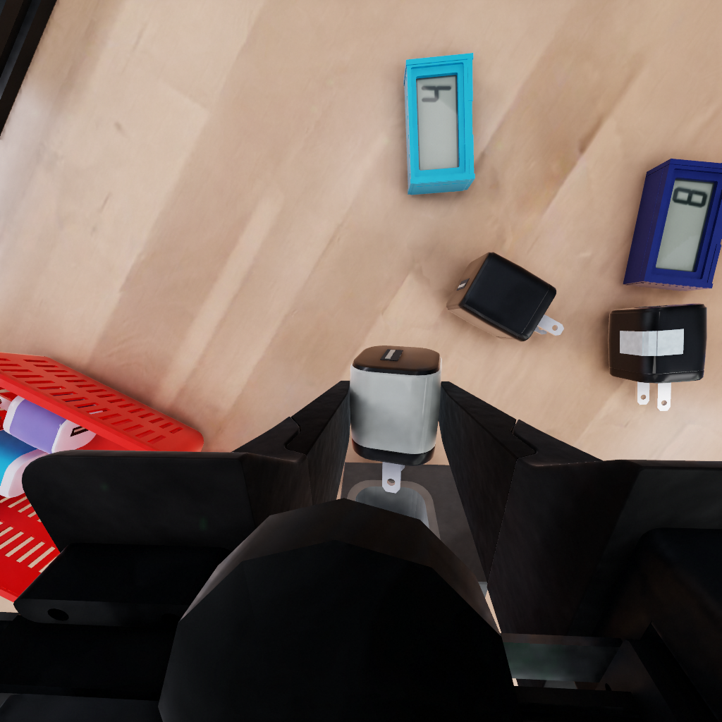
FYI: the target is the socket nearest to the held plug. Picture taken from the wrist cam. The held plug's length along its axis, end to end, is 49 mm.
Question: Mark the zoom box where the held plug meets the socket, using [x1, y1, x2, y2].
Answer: [190, 230, 610, 650]
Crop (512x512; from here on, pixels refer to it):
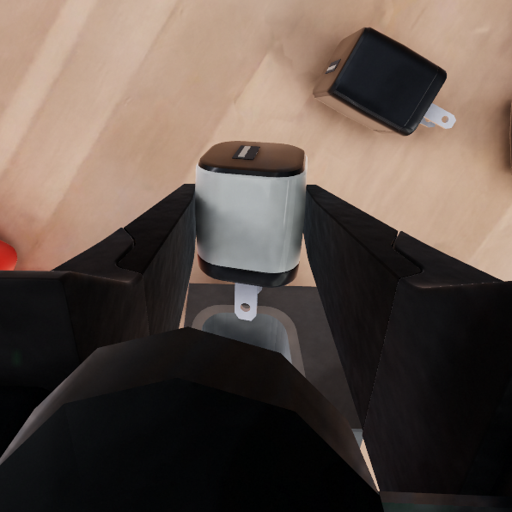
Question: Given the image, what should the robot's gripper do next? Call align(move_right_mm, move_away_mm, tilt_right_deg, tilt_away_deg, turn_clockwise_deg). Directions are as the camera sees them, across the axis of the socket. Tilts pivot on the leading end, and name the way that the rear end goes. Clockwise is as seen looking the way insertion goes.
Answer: align(-0.5, 5.5, 1, -10, 0)
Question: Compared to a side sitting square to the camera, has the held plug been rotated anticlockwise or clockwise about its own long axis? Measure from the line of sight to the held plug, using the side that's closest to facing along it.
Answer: clockwise
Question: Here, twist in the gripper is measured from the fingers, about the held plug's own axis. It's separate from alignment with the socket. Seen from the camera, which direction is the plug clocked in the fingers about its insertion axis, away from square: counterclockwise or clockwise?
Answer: clockwise
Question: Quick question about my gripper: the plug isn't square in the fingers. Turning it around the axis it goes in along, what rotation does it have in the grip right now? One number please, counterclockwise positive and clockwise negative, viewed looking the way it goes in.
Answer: -13°
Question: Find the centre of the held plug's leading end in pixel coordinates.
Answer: (248, 304)
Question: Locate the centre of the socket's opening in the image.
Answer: (244, 350)
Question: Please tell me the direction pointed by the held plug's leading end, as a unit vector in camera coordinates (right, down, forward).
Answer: [0.00, 0.96, 0.29]
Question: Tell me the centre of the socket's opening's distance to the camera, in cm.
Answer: 15.3 cm
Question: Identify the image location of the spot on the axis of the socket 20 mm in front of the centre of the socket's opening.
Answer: (247, 309)
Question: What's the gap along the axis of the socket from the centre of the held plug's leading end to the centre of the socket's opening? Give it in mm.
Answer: 28.4 mm
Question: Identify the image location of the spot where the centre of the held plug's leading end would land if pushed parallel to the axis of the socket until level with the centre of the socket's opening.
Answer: (245, 364)
